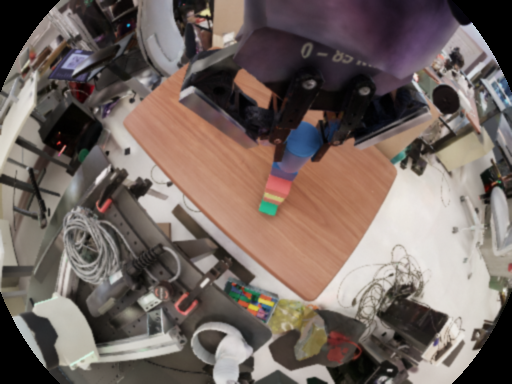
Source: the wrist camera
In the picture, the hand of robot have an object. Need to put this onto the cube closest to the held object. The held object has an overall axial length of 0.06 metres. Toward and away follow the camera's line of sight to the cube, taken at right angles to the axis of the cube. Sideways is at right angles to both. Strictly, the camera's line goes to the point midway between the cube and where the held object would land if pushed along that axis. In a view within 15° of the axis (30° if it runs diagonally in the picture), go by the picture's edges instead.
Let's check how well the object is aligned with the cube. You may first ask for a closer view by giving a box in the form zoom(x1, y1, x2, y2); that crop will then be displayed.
zoom(230, 100, 330, 200)
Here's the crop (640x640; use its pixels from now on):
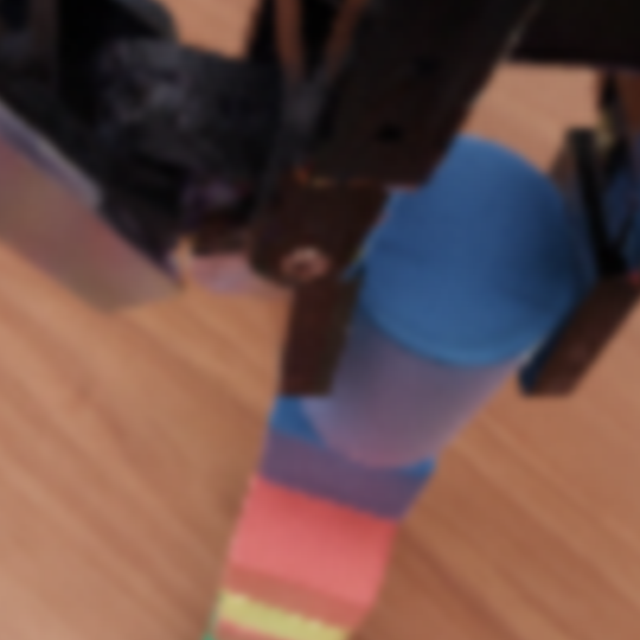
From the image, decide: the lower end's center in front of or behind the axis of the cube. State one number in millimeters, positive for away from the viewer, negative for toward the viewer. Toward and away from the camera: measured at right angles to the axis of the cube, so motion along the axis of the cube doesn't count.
-3.2
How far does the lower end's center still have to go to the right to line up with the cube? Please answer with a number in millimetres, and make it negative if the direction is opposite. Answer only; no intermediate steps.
-2.3
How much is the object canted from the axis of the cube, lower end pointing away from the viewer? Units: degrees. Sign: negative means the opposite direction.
+6.9
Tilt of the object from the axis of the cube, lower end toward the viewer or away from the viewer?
Away
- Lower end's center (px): (386, 379)
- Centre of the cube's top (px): (373, 375)
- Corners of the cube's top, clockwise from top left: (313, 278), (474, 329), (434, 479), (265, 425)
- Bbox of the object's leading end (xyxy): [296, 294, 473, 468]
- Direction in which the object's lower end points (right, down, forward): [0.02, 0.09, 1.00]
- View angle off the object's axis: 17.7°
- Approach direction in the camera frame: [0.01, 0.22, 0.98]
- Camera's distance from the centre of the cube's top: 21.1 cm
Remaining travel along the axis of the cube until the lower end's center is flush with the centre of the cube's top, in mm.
Can't tell exactly from this far: probably 0 to 19 mm. A closer look would help.
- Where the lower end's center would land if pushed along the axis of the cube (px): (378, 396)
